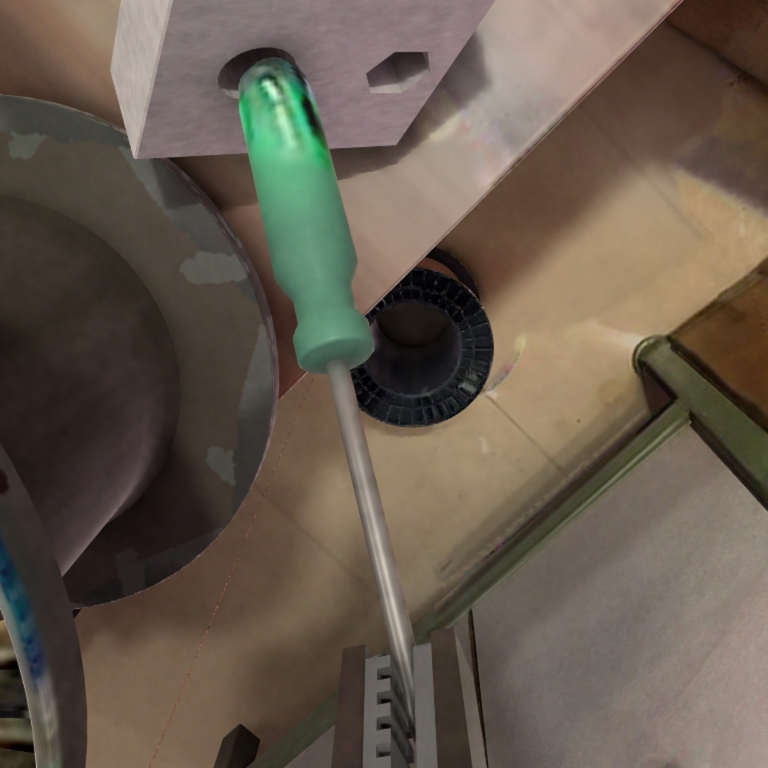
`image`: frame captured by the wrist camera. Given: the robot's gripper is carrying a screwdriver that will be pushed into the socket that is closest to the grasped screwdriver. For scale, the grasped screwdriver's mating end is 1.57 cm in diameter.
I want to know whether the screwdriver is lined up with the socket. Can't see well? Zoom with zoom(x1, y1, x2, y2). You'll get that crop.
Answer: zoom(70, 0, 510, 440)
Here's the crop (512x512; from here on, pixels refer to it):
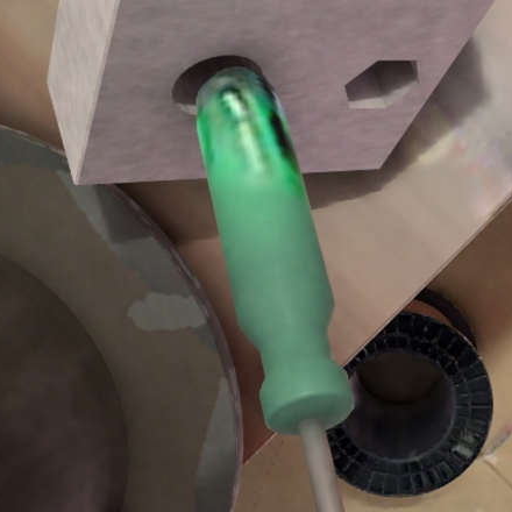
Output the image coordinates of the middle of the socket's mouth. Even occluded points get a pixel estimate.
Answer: x=217, y=86
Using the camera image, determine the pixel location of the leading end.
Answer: x=233, y=88
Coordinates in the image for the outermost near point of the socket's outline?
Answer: x=208, y=58
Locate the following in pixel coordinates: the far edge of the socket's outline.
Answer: x=226, y=112
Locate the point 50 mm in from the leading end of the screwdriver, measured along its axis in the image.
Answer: x=291, y=328
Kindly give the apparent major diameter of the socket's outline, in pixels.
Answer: 94 px
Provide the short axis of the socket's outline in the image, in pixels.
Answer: 57 px
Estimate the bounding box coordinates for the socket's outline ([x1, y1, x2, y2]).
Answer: [171, 55, 263, 115]
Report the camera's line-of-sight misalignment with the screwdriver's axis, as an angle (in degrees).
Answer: 47°
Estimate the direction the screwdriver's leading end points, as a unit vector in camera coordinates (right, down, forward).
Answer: [-0.23, -0.90, 0.38]
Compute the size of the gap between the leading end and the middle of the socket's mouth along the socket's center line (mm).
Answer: 3.3 mm
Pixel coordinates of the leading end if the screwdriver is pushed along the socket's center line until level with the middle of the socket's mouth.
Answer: x=229, y=73
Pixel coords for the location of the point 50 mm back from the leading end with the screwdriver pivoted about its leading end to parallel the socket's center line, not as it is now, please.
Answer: x=315, y=344
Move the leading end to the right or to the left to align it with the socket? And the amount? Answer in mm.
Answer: Left, 2.6 mm
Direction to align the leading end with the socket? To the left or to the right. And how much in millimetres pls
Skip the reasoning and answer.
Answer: Left, 2.6 mm
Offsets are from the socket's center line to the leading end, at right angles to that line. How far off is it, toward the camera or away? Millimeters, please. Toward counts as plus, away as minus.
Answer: +2.9 mm
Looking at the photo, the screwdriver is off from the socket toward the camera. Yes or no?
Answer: Yes
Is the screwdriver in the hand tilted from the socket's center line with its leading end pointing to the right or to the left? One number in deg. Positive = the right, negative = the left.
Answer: 3
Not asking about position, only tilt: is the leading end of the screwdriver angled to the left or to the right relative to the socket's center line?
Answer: Right
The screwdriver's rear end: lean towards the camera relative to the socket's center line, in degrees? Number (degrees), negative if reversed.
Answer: 9
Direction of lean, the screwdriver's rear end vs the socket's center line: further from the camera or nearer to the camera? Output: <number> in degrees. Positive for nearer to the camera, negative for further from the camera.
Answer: 9
